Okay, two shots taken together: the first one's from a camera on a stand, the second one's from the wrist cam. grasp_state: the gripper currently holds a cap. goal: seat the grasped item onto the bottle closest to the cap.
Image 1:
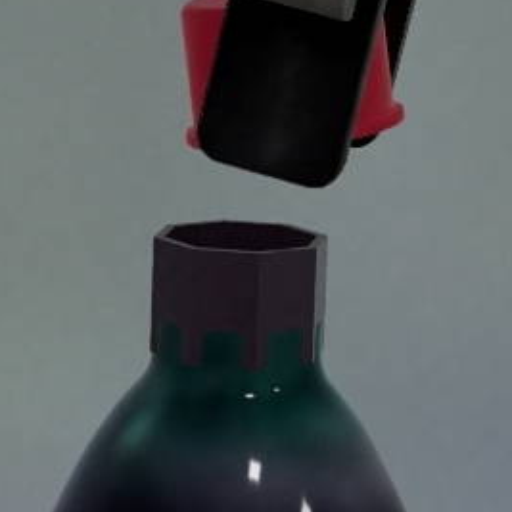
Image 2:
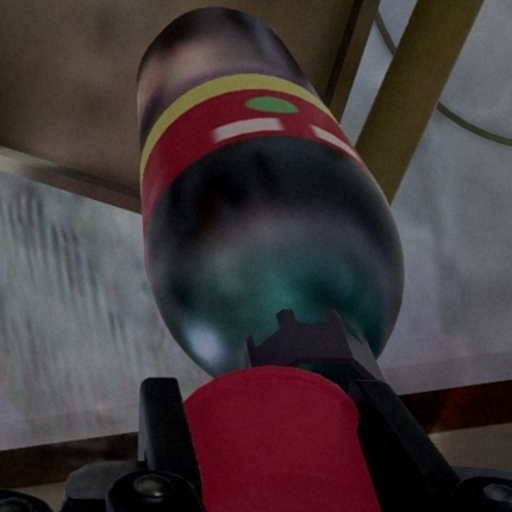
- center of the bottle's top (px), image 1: [241, 235]
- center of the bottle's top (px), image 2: [320, 412]
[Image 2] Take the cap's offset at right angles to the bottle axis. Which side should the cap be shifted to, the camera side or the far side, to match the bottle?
The far side, 9 mm.
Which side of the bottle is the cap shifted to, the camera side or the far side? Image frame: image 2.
The camera side, 9 mm.
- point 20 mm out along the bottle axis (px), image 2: [345, 486]
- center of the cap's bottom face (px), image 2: [263, 435]
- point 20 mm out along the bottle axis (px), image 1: [246, 100]
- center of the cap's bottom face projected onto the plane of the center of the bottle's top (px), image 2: [252, 388]
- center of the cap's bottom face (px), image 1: [295, 131]
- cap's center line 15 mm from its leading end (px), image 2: [278, 507]
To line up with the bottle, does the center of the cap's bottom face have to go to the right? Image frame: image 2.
yes
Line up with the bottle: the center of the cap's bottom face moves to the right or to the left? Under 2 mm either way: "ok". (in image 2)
right
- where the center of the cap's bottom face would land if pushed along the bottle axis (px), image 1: [291, 221]
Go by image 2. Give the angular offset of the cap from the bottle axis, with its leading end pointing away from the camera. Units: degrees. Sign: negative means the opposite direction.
-9
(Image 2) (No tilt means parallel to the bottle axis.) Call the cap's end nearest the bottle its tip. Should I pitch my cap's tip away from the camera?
Yes.
